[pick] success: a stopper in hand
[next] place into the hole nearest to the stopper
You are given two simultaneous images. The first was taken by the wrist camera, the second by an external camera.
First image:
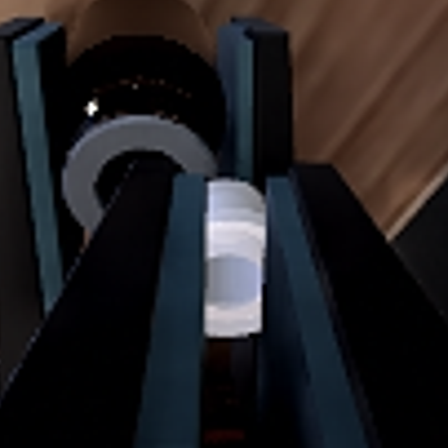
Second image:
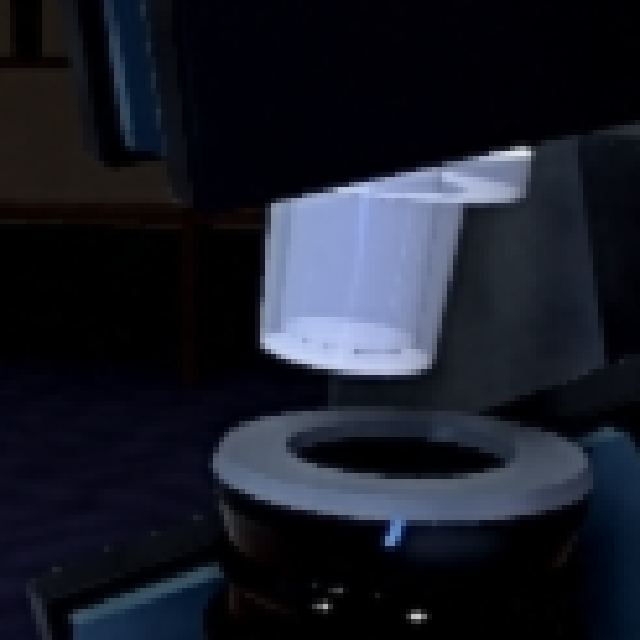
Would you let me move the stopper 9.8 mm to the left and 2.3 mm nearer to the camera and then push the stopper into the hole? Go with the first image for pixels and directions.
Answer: No. Swing the stopper's rear end 5.4 degrees to the right and 3.7 degrees nearer to the camera, pivoting on its leading end. Then make that move, and push it straight in.
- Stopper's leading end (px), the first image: (226, 212)
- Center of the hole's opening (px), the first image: (143, 190)
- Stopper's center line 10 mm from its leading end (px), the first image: (227, 268)
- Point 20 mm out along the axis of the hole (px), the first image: (144, 298)
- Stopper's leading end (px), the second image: (346, 352)
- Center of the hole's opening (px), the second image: (399, 448)
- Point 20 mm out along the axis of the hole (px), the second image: (413, 45)
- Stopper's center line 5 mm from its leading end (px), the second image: (357, 266)
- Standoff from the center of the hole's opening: 3.1 mm
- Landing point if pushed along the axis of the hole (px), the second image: (344, 405)
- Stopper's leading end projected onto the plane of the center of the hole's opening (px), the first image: (223, 199)
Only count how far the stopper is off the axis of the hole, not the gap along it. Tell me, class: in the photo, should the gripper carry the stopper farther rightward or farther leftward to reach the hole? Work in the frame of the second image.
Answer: It should carry it farther rightward.
